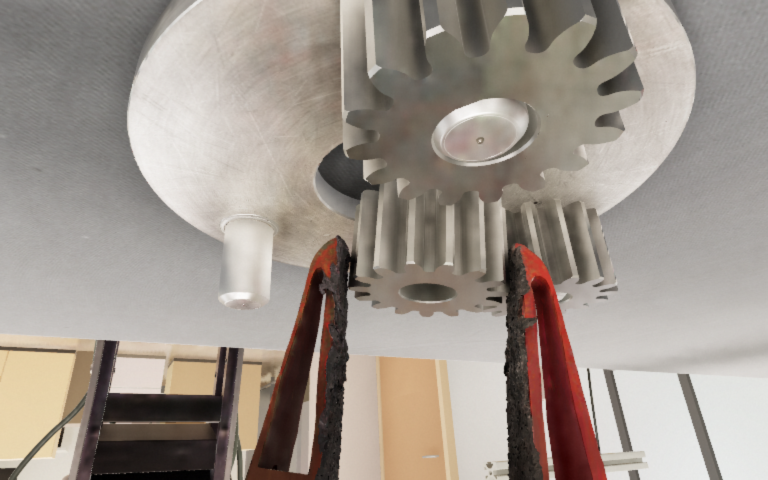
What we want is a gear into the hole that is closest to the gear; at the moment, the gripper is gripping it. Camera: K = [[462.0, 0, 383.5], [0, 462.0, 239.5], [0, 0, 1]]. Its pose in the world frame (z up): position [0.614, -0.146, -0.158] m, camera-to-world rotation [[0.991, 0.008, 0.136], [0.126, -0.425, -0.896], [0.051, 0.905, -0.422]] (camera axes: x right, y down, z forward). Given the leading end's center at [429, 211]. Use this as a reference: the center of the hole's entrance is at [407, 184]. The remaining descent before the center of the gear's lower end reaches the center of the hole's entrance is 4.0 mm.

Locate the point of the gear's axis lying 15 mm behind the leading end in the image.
[428, 258]
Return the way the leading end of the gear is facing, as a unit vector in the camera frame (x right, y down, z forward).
[0.06, -0.90, 0.43]
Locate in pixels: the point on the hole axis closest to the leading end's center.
[409, 196]
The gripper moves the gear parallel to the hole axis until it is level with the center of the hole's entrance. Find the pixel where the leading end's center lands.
[428, 199]
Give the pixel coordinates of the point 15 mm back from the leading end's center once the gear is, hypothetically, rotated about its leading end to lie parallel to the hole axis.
[434, 259]
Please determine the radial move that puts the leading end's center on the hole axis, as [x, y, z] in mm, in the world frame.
[-7.4, 8.0, 0.0]
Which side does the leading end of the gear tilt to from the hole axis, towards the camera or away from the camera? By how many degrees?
1.5° away
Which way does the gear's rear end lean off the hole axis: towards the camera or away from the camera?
Towards
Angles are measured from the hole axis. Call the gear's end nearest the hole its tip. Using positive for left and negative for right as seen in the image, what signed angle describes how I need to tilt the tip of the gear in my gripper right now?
6.3°
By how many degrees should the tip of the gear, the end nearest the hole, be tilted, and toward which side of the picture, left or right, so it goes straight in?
6.3° to the left
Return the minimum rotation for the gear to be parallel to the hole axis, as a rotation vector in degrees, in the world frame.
[0, 6, 0]
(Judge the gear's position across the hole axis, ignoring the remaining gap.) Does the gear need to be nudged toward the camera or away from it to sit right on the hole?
Toward it
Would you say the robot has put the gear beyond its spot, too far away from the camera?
Yes
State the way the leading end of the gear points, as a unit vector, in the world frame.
[0.11, 0.00, -0.99]
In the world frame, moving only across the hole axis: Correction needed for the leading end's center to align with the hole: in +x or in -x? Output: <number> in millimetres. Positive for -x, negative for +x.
7
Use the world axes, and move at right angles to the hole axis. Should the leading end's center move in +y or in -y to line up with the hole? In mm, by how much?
8 mm +y
